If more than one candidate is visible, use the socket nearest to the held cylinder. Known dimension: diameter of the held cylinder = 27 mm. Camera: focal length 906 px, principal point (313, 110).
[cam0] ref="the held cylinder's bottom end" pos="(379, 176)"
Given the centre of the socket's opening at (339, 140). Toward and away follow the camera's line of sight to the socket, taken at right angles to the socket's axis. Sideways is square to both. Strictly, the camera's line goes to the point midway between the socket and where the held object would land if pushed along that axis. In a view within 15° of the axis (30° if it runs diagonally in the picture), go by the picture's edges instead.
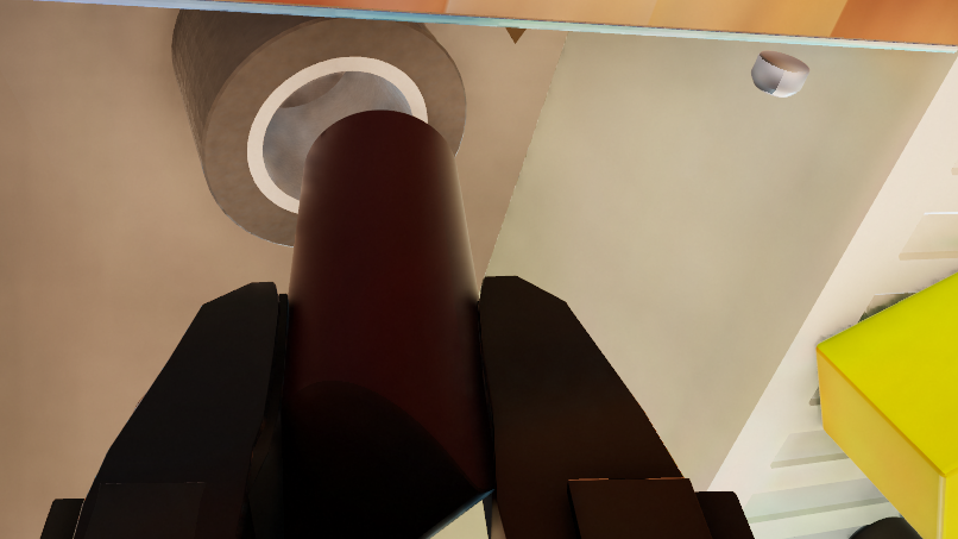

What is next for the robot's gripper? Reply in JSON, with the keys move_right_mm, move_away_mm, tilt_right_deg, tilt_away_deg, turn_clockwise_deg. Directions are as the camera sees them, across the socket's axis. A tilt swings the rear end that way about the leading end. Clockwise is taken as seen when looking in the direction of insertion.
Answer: {"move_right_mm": -3.4, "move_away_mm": 2.8, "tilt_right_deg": 15, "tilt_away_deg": 12, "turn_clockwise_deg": 0}
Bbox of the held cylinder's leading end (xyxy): [303, 107, 457, 239]
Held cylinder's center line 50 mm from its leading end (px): (384, 382)
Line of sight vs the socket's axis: 37°
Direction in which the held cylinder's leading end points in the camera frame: [0.05, -0.46, 0.89]
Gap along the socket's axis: 18 mm
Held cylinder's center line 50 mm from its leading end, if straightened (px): (504, 392)
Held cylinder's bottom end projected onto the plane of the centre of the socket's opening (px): (348, 121)
